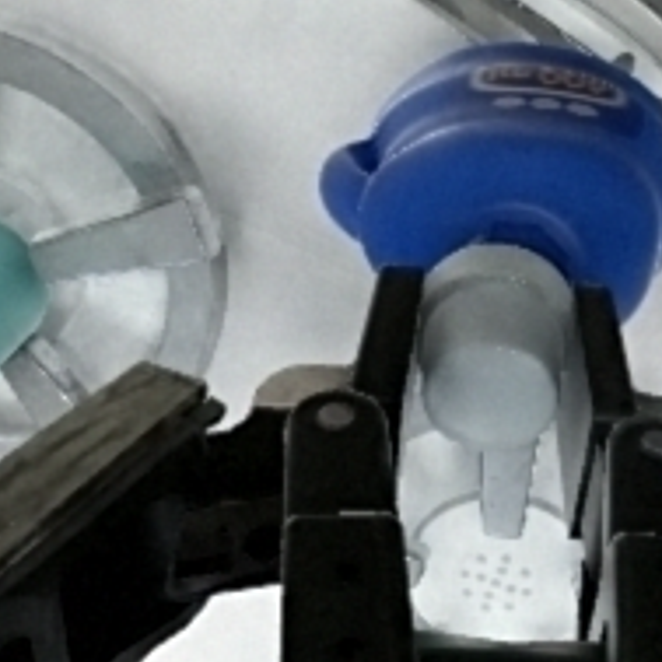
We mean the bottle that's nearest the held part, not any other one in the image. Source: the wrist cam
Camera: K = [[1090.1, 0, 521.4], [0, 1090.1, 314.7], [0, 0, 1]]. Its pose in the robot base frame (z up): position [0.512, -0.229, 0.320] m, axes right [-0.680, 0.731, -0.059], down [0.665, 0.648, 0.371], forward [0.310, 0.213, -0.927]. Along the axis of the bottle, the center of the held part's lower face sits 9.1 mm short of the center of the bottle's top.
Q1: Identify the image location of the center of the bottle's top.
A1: (511, 290)
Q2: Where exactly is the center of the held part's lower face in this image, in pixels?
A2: (495, 312)
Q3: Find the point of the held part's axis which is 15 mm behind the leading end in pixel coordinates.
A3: (491, 366)
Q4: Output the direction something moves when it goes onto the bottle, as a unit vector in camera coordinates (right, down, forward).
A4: [0.06, -0.37, 0.93]
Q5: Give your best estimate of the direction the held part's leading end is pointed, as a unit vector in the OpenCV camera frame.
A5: [0.02, -0.53, 0.85]
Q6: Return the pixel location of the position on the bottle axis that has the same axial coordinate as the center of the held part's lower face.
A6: (507, 310)
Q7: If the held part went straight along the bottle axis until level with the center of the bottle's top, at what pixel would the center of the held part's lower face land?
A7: (499, 292)
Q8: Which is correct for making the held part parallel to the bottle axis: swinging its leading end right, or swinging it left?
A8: right
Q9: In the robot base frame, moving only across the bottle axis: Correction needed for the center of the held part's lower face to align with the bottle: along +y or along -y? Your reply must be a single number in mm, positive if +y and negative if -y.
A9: 1
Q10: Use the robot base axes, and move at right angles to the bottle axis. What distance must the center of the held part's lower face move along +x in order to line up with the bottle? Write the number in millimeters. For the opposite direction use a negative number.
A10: -1
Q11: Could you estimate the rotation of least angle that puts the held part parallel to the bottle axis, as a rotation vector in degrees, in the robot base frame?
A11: [9, -6, 0]
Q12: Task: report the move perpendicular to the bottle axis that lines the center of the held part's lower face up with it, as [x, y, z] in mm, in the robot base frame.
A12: [-1.5, 1.2, 0.0]
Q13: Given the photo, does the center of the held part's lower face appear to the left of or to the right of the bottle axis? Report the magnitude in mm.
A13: 2 mm left
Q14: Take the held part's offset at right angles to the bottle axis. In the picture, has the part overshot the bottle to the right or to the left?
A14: It has overshot to the left.
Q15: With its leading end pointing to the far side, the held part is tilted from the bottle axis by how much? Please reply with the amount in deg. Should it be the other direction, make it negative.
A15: -9.4
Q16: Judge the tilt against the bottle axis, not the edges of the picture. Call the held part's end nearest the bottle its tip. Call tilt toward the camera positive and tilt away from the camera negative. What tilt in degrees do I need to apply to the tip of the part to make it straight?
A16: -9.4°
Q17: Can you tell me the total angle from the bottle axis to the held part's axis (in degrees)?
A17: 10.3
